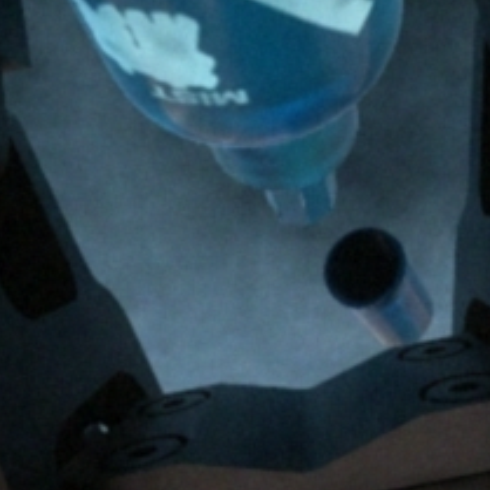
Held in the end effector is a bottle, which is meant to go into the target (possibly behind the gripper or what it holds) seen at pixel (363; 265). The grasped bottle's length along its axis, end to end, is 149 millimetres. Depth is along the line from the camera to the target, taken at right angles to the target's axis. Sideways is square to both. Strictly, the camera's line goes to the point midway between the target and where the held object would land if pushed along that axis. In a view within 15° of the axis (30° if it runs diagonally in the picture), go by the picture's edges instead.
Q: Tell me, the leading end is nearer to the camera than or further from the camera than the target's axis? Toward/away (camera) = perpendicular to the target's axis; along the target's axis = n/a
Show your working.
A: Leading end at [302, 194], target at [363, 265]
Gap along the axis ≈ 20.4 mm
Pushed straight in, it lands at [338, 241]
Its miss has a component of 33.5 px further from the camera
Scale that way ≈ 4.15 px/mm
Offset = 33.5 / 4.15 = 8.1 mm
Final answer: further

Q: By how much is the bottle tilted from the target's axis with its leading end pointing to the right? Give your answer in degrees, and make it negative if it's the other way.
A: -11

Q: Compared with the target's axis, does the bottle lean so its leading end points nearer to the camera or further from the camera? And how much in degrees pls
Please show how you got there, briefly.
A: Leading end at [302, 194]
30 mm back along its center line: [277, 106]
If it were straight, that would be at [234, 105]
The difference has a component of 22.3 px nearer to the camera
At about 4.26 px/mm, that's 22.3 / 4.26 = 5.2 mm
Its rear end leans asin(5.2 / 30) = 10° that way, so its leading end points further from the camera
Final answer: further, 10°
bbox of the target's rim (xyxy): [328, 231, 398, 300]
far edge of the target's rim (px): [343, 239]
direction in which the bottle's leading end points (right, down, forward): [0.17, 0.60, 0.78]
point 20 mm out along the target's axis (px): [329, 219]
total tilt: 15°
